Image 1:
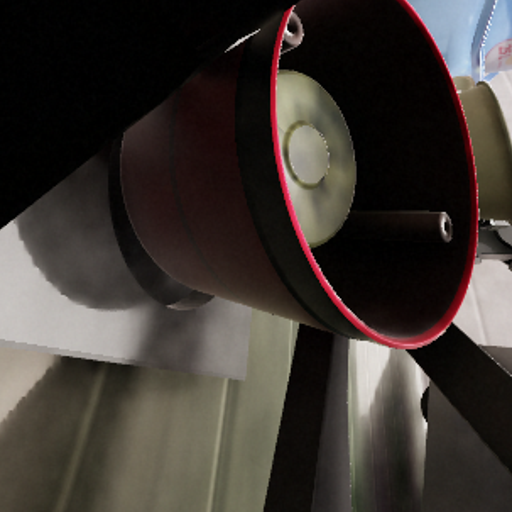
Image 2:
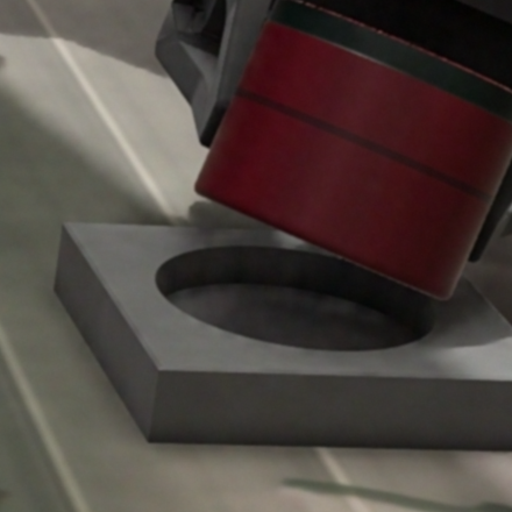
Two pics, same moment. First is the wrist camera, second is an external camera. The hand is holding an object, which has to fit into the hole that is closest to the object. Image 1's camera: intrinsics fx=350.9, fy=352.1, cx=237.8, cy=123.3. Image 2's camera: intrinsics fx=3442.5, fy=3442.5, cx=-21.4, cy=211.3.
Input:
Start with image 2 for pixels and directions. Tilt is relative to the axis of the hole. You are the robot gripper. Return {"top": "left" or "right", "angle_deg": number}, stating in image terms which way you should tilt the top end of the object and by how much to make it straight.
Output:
{"top": "left", "angle_deg": 14}
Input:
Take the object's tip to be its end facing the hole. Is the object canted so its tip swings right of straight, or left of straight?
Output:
Left
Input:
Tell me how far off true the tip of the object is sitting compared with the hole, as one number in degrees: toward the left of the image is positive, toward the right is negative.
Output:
14°
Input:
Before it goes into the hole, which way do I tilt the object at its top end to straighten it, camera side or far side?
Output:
Camera side
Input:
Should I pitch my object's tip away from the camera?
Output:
Yes.
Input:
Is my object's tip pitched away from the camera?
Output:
No.
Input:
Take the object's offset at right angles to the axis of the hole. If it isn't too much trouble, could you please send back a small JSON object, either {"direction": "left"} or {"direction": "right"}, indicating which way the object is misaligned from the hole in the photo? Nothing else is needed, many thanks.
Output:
{"direction": "right"}
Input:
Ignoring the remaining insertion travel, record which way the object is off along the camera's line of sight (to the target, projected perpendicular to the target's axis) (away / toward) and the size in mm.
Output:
Toward, 1.4 mm
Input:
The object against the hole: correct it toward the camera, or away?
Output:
away
